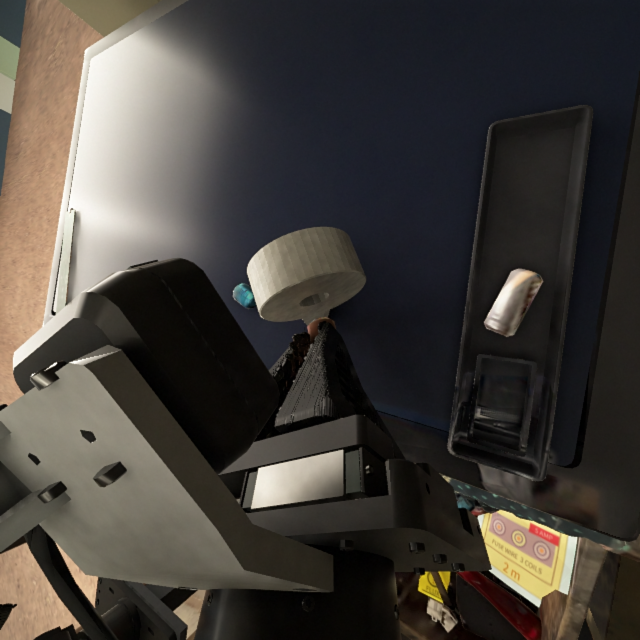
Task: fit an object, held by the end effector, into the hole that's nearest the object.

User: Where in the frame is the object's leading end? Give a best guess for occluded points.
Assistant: (320, 321)
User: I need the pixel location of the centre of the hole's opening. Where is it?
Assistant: (314, 299)
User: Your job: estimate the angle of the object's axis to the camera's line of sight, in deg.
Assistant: 67°
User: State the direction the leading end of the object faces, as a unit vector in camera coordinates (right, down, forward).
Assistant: [-0.20, -0.90, 0.39]
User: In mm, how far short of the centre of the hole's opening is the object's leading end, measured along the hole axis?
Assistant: 10.1 mm
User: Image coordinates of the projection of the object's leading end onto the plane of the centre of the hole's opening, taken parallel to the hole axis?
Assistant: (314, 305)
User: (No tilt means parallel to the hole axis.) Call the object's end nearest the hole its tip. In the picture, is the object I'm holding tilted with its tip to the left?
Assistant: No
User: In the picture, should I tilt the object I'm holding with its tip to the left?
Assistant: Yes
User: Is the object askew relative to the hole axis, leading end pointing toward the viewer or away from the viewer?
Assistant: Away
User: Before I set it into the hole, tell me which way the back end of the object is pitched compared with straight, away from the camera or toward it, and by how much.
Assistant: Toward the camera by 9°
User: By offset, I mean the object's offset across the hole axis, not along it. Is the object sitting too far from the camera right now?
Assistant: Yes
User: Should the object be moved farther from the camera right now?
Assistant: No
